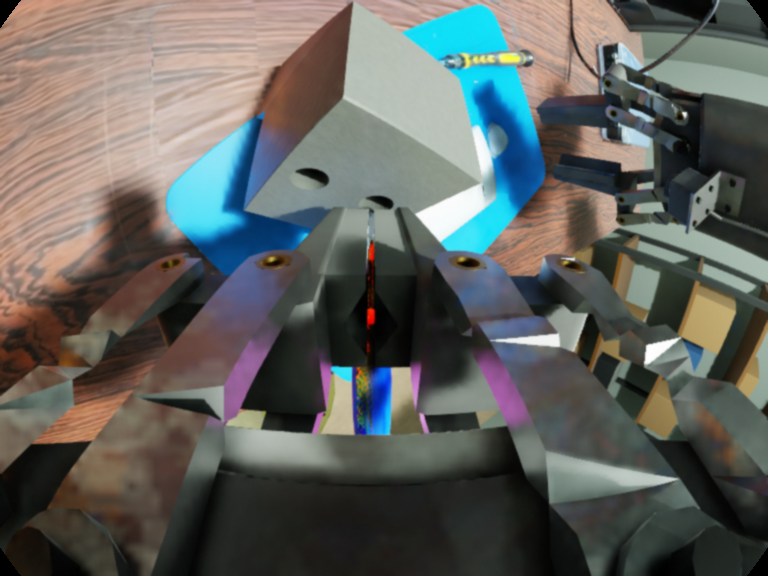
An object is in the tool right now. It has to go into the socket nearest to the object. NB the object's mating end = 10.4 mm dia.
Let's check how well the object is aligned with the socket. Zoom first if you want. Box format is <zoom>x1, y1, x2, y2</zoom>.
<zoom>300, 180, 490, 370</zoom>
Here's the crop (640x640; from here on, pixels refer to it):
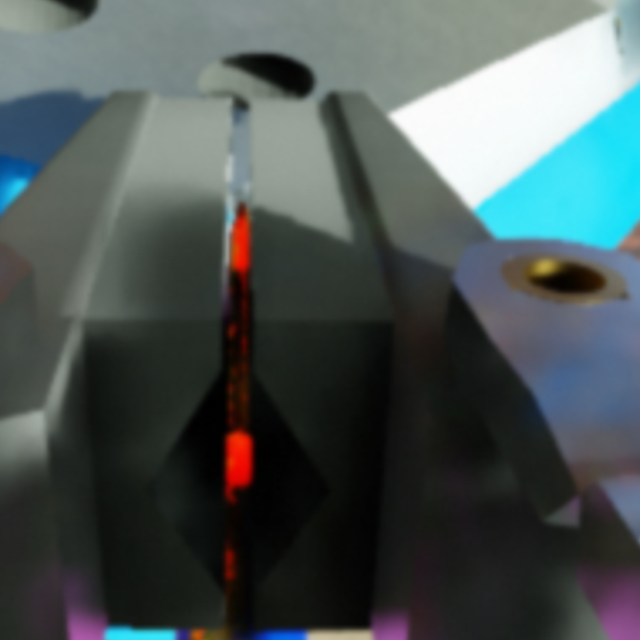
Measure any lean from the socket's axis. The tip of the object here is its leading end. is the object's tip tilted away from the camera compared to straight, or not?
yes
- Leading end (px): [242, 204]
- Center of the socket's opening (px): [256, 83]
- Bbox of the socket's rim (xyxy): [197, 52, 315, 110]
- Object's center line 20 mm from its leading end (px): [241, 364]
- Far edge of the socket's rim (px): [256, 110]
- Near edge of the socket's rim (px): [257, 52]
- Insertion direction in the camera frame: [-0.02, -0.97, 0.25]
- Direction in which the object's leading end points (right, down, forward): [-0.02, -0.85, 0.53]
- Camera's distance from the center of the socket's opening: 12.1 cm
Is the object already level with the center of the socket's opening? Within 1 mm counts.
No
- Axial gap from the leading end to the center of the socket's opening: 15 mm
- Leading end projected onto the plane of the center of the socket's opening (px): [241, 85]
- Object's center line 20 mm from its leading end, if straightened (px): [243, 387]
